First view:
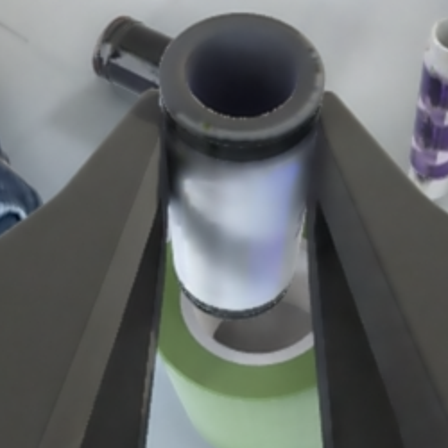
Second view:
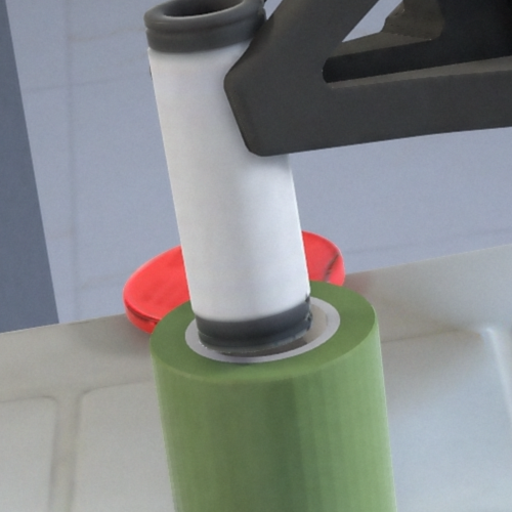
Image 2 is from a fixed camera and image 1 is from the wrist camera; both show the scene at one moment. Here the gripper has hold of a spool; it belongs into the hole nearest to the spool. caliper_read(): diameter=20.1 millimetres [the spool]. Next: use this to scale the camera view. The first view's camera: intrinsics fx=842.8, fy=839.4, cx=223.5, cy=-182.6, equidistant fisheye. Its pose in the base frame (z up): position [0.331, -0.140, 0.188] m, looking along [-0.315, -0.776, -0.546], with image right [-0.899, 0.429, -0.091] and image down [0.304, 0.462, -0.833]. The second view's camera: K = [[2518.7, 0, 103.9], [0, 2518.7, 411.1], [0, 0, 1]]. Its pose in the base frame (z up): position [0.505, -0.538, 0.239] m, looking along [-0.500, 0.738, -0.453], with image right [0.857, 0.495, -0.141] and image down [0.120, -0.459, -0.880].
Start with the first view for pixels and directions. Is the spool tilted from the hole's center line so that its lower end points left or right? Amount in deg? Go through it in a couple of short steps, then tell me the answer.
Lower end at (235, 269)
50 mm back along its center line: (241, 105)
If it were straight, that would be at (202, 98)
The difference has a component of 36.7 px right
At about 8.05 px/mm, that's 36.7 / 8.05 = 4.6 mm
Its rear end leans asin(4.6 / 50) = 5° that way, so its lower end points left
Answer: left, 5°
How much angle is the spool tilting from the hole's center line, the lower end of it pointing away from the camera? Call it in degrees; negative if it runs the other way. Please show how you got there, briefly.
If it were straight, the spool would be seen about 26° from end-on
It's seen about 25° from end-on
Its rear end leans 26 - 25 = 1° closer to the camera, so its lower end points farther from the camera
Answer: 1
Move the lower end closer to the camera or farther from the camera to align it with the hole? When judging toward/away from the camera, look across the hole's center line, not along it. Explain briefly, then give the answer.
The first view: lower end at (235, 269), hole at (259, 294)
The second view: lower end at (256, 331), hole at (262, 327)
Let g be the gap along the axis, d the offset away from the first view's camera, and s the offset to the right in the first view
s ≈ -3.3 mm
In the first view it looks 4.8 mm out along the axis: 0.41 g + 0.91 d + 0.02 s = 4.8
In the second view it looks -0.5 mm out along the axis: 0.9 g - 0.29 d + 0.32 s = -0.5
Solving: g = 2.0 mm, d = 4.4 mm
Answer: closer
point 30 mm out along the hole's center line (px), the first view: (246, 210)
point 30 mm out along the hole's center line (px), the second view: (242, 166)
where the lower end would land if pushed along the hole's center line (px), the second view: (257, 341)
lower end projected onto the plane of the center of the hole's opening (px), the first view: (235, 274)
